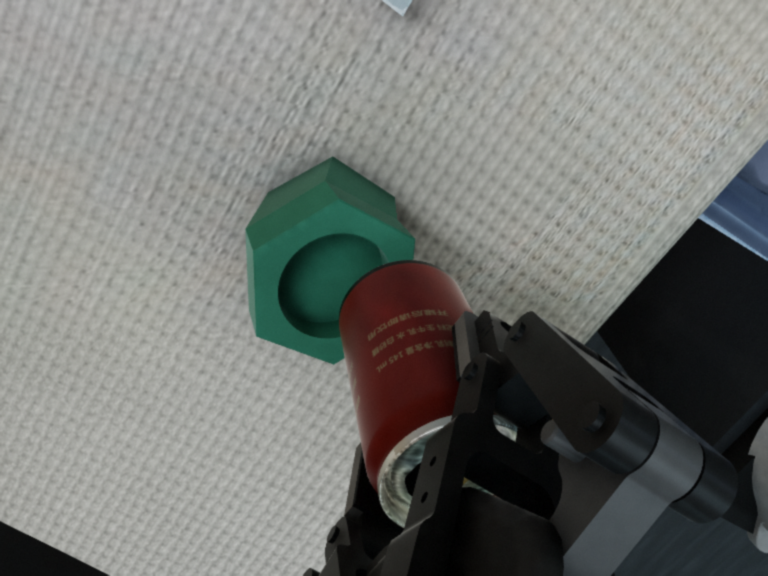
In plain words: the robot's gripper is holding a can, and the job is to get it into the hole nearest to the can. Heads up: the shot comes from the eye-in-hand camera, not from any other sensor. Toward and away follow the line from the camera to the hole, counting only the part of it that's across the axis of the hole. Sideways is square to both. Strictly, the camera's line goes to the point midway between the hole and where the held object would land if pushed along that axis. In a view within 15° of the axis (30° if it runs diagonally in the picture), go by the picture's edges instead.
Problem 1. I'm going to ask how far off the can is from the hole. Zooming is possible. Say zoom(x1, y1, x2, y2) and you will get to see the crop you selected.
zoom(230, 30, 610, 410)
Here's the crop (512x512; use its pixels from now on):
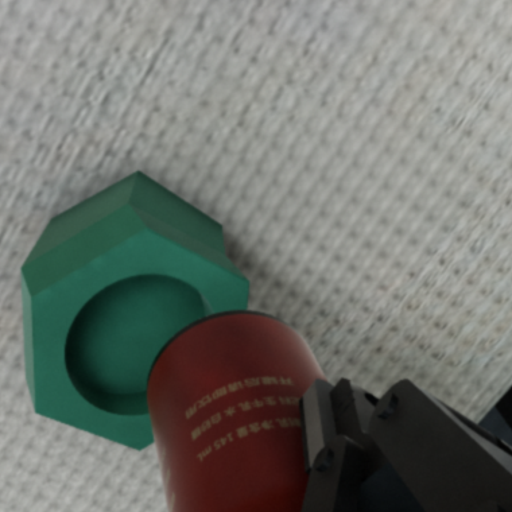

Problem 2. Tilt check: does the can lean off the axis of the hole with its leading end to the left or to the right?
Right

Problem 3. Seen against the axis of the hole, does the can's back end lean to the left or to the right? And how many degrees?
Left, 9°
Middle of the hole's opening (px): (143, 347)
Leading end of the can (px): (231, 384)
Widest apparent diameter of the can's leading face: 171 px
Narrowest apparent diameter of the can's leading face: 139 px
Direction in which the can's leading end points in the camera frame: [-0.17, -0.52, 0.84]
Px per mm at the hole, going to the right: 2.9

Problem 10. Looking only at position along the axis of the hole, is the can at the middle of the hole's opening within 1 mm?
No
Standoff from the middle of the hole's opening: 40 mm
